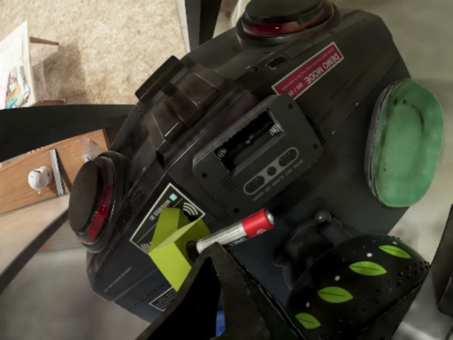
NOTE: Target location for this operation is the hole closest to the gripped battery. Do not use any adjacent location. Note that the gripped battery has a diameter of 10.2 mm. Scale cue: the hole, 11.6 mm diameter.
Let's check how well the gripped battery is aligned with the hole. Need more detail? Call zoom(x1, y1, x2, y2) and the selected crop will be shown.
zoom(170, 200, 270, 300)
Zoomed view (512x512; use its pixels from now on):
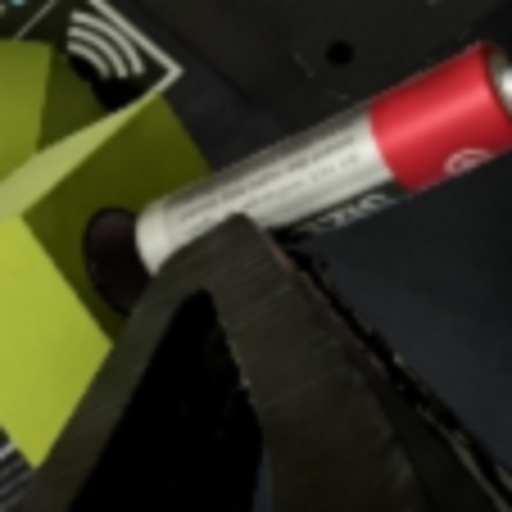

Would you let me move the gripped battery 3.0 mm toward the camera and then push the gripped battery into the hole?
Yes. It's already straight, so go ahead.
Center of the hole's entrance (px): (127, 262)
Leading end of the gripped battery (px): (166, 247)
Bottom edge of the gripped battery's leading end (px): (185, 289)
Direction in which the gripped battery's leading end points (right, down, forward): [-0.79, 0.50, 0.36]
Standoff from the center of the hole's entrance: 3.5 mm
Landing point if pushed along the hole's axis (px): (143, 256)
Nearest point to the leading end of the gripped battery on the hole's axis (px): (150, 253)
